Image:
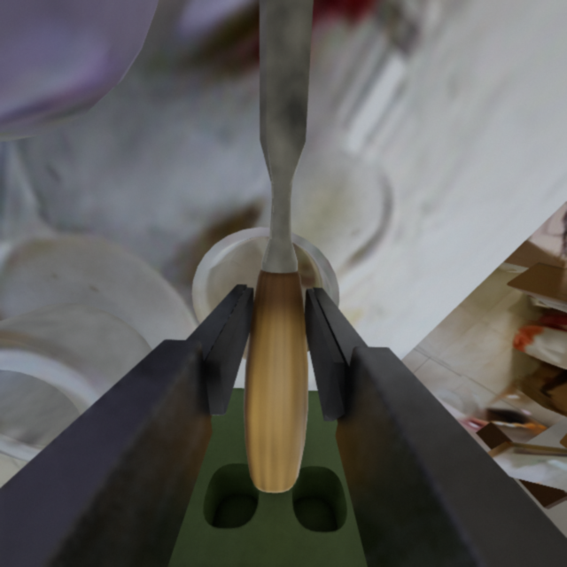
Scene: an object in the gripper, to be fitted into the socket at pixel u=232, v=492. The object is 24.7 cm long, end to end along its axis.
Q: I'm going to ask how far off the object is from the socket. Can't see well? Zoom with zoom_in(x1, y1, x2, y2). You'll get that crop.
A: zoom_in(130, 227, 470, 567)
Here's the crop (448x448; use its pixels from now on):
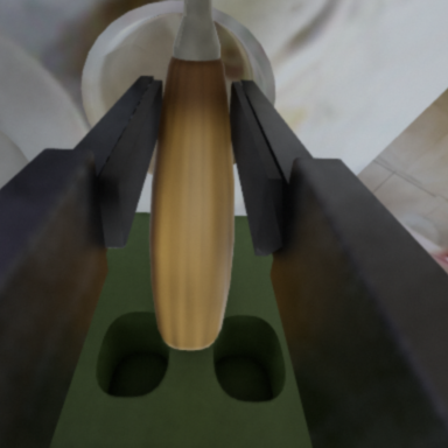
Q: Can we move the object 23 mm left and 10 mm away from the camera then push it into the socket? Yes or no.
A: No. Swing the object's back end 4 deg towards the camera, pivoting on its leading end. Then make that move, and slide it straight in.
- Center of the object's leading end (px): [189, 319]
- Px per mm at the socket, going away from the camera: 3.1
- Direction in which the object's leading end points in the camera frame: [-0.03, 0.97, 0.25]
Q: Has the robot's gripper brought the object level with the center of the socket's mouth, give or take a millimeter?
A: No
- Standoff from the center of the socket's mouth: 33 mm
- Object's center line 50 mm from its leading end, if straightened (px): [191, 224]
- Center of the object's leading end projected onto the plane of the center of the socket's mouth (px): [189, 365]
